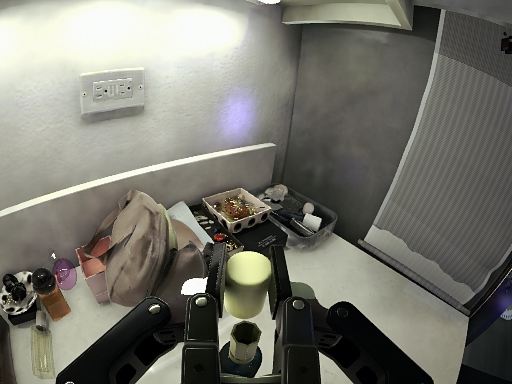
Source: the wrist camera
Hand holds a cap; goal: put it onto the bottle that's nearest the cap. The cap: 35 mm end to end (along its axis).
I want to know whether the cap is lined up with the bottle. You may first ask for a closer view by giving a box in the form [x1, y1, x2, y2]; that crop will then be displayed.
[170, 250, 290, 370]
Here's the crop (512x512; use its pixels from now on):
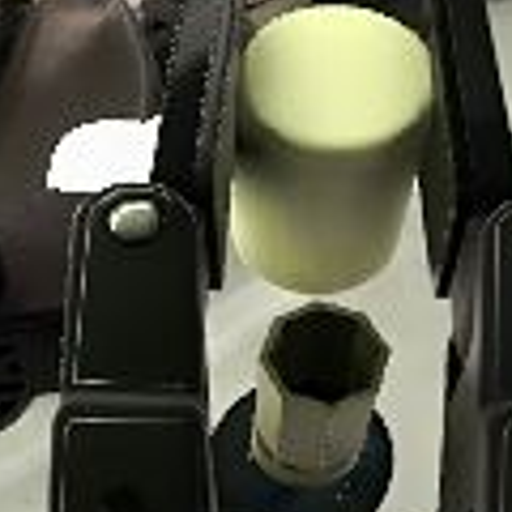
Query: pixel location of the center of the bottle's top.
(325, 355)
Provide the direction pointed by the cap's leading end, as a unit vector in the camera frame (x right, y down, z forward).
[-0.09, 0.88, 0.47]
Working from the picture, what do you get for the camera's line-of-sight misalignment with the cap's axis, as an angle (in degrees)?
33.6
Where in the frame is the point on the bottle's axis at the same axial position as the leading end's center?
(337, 291)
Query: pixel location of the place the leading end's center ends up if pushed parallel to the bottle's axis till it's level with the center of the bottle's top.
(307, 296)
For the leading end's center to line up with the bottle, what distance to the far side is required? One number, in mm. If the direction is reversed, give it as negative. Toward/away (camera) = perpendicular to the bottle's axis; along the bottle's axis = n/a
-10.6
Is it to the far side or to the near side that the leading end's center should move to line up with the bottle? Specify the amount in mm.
10.6 mm to the near side
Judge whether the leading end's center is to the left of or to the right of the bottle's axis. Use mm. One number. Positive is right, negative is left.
-4.2
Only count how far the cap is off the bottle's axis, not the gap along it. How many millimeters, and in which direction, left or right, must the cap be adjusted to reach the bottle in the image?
4.2 mm, right
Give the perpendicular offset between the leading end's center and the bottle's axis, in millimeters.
11.4
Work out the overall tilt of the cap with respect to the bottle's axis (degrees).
1.0
